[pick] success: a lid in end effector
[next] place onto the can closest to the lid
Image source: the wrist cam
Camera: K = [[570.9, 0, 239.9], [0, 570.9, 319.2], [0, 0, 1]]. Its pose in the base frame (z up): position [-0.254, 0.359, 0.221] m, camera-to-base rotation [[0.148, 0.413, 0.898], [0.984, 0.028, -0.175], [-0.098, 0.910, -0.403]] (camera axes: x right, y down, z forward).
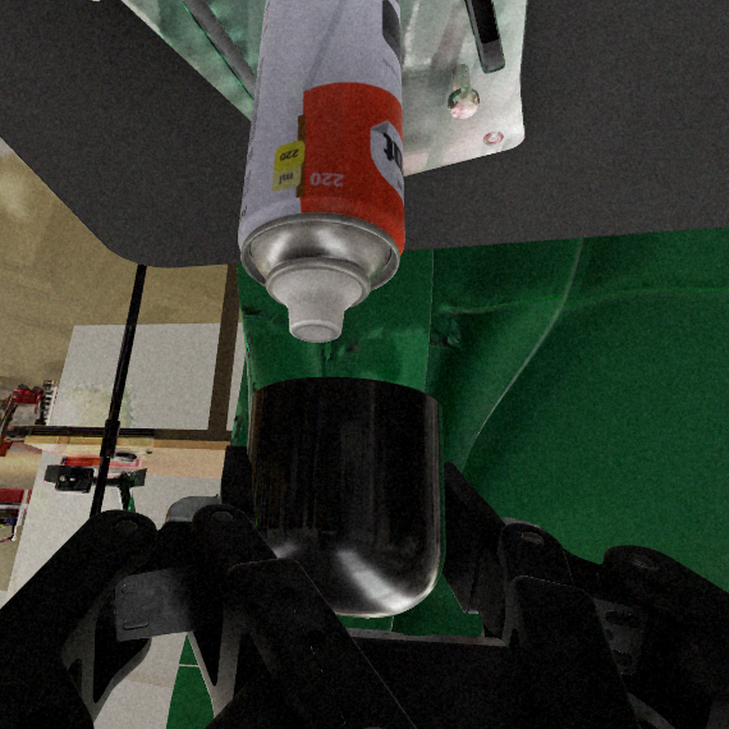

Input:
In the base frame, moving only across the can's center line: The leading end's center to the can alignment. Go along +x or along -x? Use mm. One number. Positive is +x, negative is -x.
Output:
-2.6
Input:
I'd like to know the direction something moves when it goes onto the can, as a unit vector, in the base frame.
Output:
[0.00, 0.00, -1.00]
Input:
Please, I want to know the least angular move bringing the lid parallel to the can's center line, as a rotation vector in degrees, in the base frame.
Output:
[0, 0, 0]
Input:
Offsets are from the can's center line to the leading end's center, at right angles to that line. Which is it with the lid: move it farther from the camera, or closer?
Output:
Move it closer to the camera, 2.4 mm.
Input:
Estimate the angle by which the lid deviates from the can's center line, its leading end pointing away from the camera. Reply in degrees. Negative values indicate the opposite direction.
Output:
0
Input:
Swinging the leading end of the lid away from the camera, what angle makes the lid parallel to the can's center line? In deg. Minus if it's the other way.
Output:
0
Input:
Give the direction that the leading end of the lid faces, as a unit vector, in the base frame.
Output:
[0.01, 0.00, -1.00]
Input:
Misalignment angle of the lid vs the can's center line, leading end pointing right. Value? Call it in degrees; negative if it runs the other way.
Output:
0
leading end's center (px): (343, 407)
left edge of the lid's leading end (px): (251, 401)
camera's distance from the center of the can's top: 17.3 cm
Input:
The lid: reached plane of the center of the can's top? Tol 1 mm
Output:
no
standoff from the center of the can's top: 21.5 mm
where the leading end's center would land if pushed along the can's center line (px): (345, 338)
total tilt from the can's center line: 0 degrees
